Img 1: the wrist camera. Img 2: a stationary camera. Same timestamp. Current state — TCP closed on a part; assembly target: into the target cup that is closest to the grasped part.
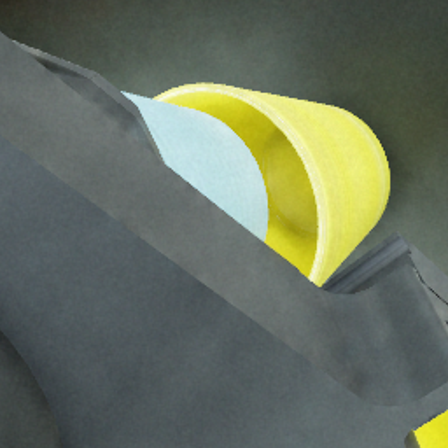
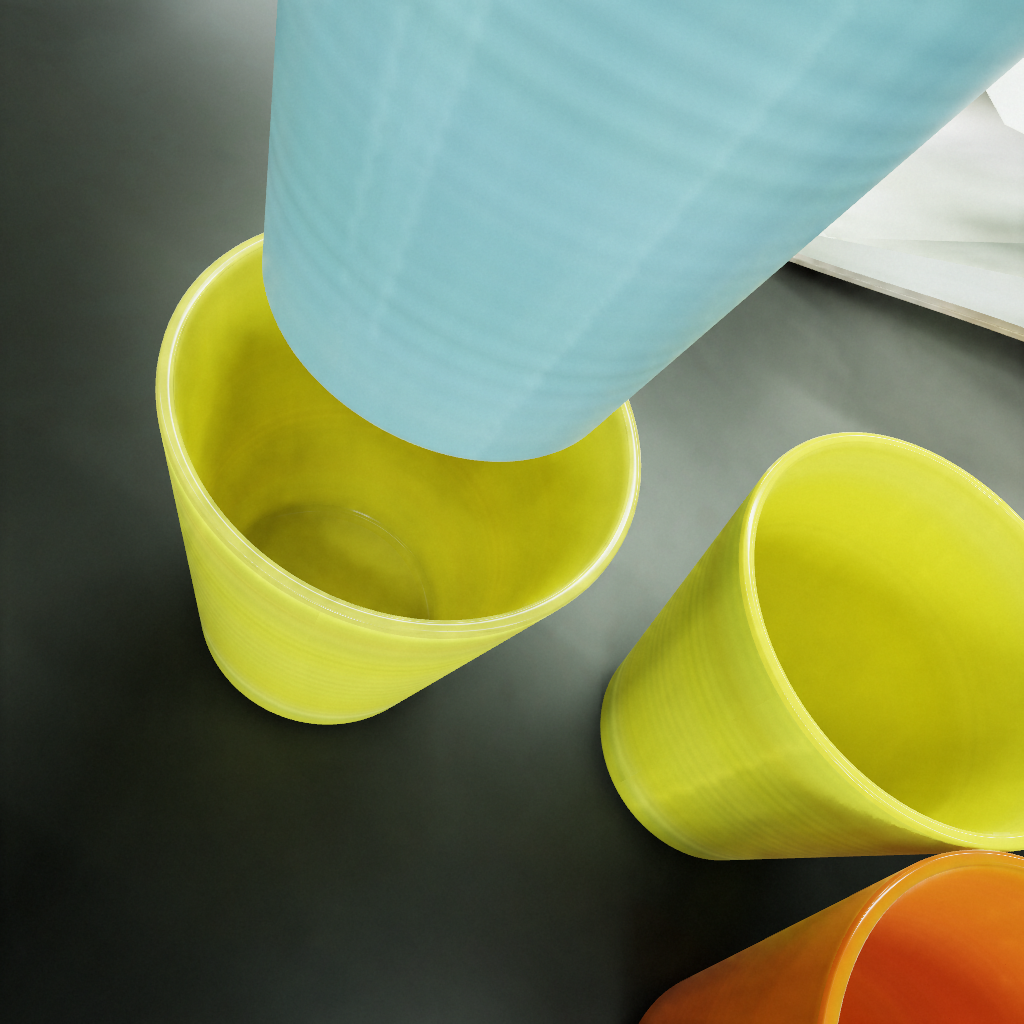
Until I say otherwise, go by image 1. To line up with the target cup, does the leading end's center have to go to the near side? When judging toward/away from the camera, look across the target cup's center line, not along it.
no
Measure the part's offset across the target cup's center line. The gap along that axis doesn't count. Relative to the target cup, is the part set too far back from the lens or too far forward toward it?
Too far forward toward the lens, 3.5 mm.
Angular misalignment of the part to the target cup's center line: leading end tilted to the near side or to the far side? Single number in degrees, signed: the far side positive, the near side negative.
+5
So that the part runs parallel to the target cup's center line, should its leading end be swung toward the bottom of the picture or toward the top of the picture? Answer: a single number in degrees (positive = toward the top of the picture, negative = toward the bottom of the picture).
+1
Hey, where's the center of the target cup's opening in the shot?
(205, 213)
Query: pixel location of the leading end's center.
(181, 204)
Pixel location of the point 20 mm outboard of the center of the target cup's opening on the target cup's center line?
(166, 226)
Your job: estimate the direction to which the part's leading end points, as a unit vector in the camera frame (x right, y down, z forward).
[0.53, -0.05, 0.85]
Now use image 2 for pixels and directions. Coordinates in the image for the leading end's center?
(449, 311)
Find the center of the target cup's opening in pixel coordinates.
(420, 402)
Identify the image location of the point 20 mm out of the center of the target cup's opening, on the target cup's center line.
(458, 320)
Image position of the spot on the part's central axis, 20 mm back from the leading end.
(502, 208)
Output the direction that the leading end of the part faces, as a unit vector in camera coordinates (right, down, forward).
[-0.40, 0.52, 0.76]
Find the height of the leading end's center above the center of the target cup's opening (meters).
0.0151
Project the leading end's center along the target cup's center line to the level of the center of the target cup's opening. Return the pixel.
(421, 373)
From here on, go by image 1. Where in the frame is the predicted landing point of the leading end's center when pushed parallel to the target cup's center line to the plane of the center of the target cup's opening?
(209, 196)
